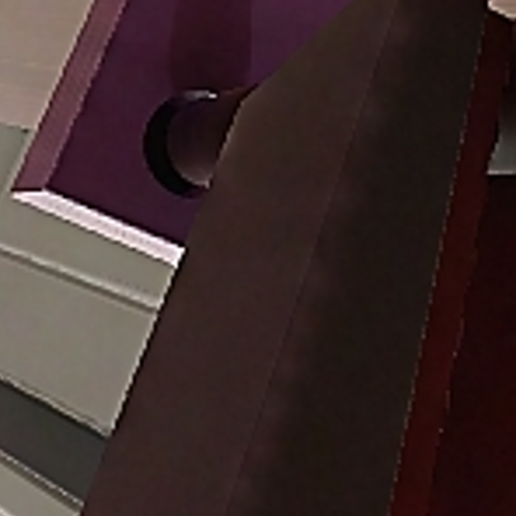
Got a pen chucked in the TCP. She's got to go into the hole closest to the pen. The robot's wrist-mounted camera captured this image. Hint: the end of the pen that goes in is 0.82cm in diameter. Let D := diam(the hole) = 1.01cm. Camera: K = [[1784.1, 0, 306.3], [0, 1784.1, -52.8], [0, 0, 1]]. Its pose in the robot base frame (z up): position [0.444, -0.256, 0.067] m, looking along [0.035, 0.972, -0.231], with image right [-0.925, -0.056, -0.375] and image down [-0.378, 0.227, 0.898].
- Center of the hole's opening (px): (196, 144)
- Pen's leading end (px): (206, 141)
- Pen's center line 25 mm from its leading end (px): (299, 127)
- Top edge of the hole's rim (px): (197, 90)
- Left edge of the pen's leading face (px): (163, 141)
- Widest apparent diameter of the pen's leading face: 90 px
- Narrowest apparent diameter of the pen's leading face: 85 px
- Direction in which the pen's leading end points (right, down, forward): [-0.34, 0.15, 0.93]

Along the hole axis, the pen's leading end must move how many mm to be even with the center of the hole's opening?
Hard to tell from nearly end-on: probably 0 to 17 mm. A side view would help.
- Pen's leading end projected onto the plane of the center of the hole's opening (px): (199, 143)
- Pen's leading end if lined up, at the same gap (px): (204, 143)

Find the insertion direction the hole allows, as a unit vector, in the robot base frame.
[0.21, 0.98, 0.00]

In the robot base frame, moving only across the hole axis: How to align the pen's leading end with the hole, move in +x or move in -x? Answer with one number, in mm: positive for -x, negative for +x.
-0.2

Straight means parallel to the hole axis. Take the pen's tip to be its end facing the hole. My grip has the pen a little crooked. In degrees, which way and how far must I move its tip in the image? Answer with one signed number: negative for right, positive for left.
-6°

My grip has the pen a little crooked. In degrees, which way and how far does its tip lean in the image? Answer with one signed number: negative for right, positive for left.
6°

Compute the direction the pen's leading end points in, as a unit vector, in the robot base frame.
[0.30, 0.95, 0.04]
